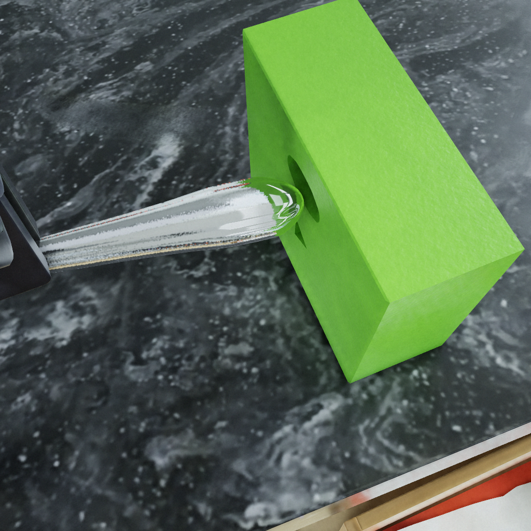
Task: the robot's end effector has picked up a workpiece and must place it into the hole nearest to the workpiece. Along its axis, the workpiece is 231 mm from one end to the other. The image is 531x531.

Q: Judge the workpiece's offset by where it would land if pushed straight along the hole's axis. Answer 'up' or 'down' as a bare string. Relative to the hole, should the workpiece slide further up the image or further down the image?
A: up
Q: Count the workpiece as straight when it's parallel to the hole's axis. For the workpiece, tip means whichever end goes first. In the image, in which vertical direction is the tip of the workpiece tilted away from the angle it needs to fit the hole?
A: Down
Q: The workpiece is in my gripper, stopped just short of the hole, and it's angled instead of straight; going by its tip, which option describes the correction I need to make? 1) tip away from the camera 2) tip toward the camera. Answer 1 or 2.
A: 2
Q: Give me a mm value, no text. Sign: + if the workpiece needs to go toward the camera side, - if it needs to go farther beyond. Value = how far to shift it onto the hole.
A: 3
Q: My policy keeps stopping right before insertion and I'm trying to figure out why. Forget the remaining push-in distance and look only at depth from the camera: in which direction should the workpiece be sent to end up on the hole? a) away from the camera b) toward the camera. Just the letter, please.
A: b
